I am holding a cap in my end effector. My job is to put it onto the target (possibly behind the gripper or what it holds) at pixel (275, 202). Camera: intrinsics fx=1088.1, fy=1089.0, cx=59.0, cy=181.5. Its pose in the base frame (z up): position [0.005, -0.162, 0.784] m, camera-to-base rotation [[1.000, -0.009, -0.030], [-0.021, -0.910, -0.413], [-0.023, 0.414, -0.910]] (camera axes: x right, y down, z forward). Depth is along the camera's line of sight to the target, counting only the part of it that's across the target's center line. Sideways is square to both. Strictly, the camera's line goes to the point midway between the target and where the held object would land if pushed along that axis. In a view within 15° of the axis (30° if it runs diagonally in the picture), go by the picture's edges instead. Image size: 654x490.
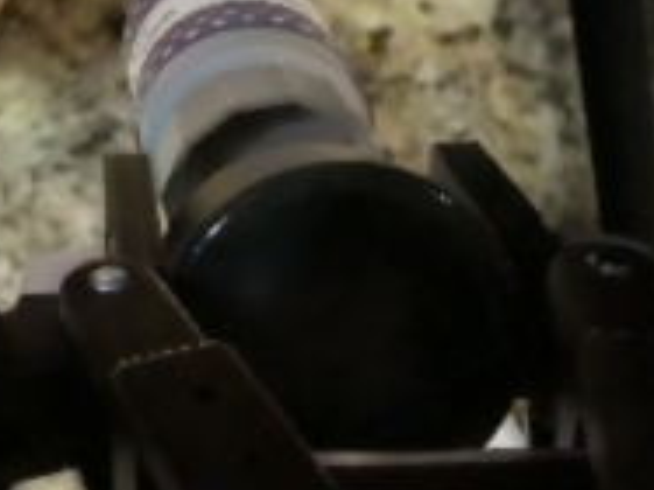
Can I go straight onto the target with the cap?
No. Tilt the cap's back end 6° to the left and 14° away from the viewer, pivoting on its leading end. Move the cap 2.7 mm away from the viewer. Then push it straight on.

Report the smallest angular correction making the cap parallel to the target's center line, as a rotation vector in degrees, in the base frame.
[15, 0, 0]

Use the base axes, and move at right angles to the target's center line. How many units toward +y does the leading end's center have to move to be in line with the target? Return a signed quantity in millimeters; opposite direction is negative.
-2.4

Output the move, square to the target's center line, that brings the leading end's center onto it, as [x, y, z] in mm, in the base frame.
[1.4, -2.4, 0.0]

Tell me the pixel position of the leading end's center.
(307, 299)

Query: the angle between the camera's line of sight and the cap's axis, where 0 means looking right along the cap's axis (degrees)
19°

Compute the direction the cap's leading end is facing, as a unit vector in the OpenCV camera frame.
[0.02, -0.16, 0.99]

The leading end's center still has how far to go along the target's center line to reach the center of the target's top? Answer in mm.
36.4 mm

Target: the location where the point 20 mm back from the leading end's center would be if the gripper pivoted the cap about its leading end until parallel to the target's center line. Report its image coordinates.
(337, 381)

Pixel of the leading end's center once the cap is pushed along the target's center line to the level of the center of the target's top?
(268, 190)

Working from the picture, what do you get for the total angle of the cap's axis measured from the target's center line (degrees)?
15°
